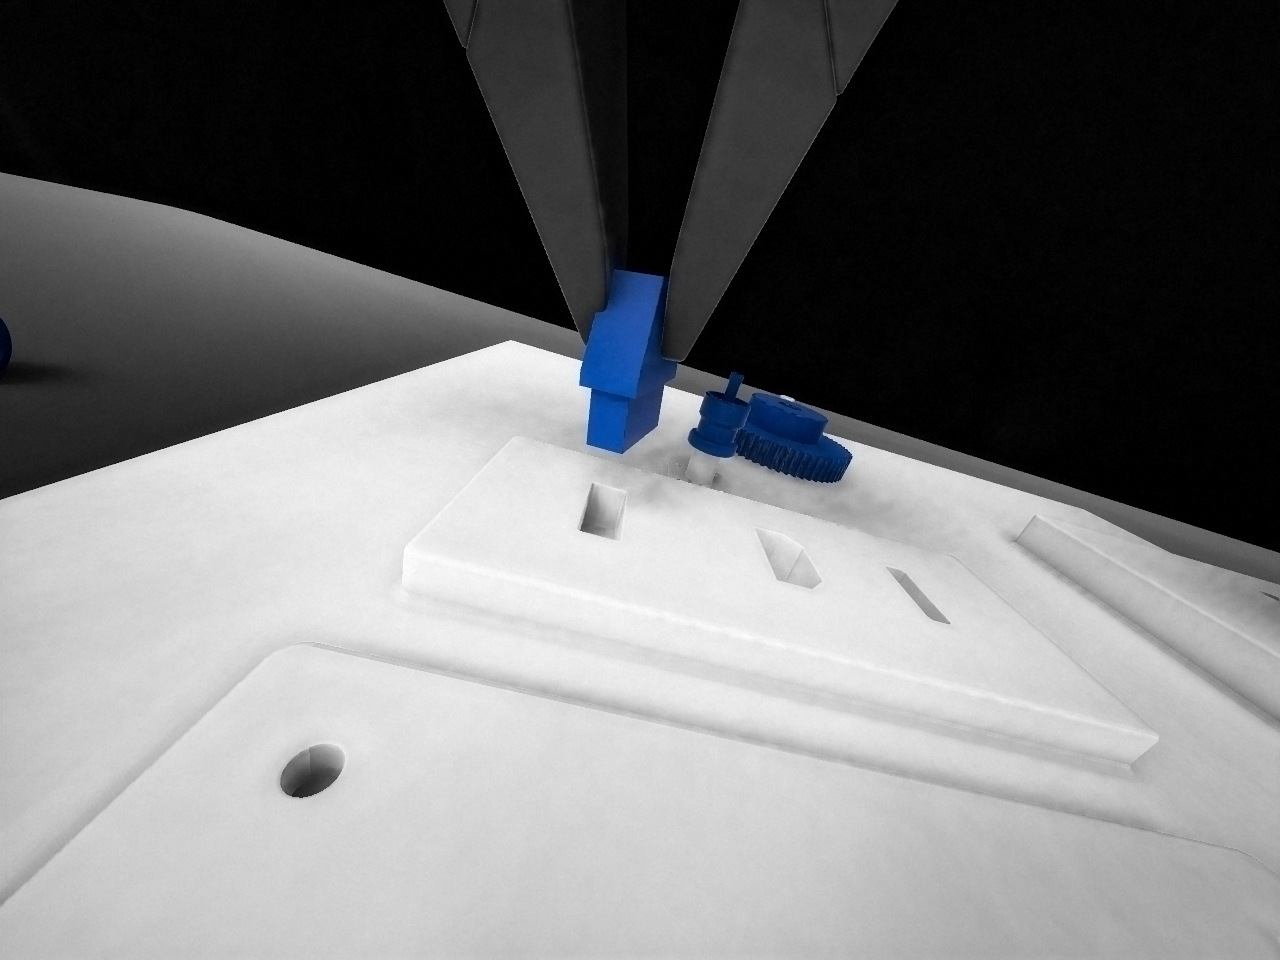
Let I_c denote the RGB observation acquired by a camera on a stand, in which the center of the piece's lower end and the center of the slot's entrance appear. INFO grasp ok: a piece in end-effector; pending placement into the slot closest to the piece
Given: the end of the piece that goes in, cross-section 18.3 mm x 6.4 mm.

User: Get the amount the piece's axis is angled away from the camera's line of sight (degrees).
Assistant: 71
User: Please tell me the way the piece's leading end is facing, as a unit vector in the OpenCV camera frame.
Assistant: [-0.14, 0.89, 0.43]
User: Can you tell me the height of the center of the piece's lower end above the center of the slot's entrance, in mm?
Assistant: 14
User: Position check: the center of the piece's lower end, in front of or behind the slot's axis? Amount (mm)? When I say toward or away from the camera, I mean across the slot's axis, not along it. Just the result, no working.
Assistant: 2 mm behind
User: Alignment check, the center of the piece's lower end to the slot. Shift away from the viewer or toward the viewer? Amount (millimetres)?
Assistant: 2 mm toward
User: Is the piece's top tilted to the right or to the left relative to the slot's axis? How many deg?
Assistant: 8 deg left
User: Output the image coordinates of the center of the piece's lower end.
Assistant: (625, 434)
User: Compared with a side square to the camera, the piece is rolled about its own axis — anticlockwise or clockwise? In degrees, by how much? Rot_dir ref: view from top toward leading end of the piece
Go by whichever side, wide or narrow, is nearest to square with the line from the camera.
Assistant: 20 deg clockwise
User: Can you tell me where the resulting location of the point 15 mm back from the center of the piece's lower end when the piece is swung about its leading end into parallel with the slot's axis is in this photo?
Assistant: (648, 351)
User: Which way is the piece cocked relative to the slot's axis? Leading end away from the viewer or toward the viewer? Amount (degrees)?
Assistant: 2 deg away
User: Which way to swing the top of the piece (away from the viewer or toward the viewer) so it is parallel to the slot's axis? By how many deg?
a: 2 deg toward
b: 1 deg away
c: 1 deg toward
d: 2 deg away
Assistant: d
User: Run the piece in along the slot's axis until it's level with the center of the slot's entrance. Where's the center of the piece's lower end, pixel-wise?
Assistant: (605, 502)
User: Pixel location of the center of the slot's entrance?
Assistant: (605, 508)
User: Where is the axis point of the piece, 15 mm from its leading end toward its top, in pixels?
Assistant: (636, 348)
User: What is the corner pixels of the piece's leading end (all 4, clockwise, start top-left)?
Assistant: (586, 444), (627, 418), (657, 425), (622, 454)
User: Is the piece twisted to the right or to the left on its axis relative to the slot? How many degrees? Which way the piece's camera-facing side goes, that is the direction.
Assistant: 18 deg left
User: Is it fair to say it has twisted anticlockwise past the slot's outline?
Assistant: No
